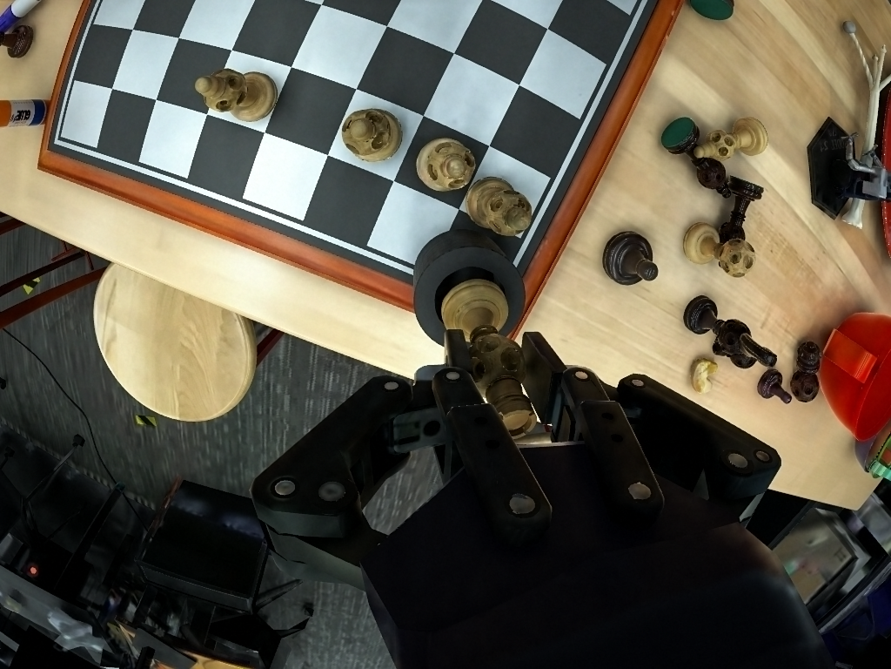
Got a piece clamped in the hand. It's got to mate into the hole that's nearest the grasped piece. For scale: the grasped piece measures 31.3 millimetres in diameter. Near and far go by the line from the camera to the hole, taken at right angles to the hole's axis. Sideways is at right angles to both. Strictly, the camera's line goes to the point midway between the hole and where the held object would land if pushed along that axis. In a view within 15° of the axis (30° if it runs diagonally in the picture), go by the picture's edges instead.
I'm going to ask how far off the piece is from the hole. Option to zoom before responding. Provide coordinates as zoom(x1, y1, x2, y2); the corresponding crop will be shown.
zoom(310, 170, 600, 460)
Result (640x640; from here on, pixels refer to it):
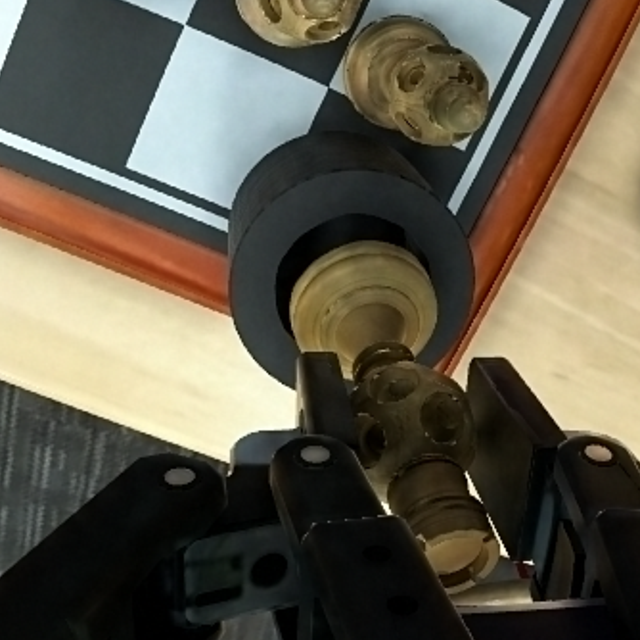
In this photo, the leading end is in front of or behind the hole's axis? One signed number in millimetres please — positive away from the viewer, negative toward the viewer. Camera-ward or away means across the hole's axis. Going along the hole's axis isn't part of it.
0.2
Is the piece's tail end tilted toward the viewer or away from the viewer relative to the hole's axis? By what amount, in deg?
Away, 13°
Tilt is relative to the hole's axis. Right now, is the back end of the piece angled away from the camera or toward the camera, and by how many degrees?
Away from the camera, 13 degrees
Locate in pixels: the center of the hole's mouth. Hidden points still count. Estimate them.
[354, 290]
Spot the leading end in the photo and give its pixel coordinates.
[360, 300]
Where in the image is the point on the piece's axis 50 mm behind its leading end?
[416, 456]
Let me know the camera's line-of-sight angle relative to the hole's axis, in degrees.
22°
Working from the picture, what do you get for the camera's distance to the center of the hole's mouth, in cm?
20.5 cm
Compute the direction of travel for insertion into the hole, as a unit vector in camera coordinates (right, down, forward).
[-0.08, -0.42, 0.90]
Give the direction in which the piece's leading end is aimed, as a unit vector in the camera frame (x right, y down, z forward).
[-0.15, -0.59, 0.79]
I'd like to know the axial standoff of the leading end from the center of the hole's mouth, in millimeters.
6.1 mm
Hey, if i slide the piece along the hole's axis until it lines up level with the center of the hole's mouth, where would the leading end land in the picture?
[356, 290]
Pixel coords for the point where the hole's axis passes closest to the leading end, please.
[357, 300]
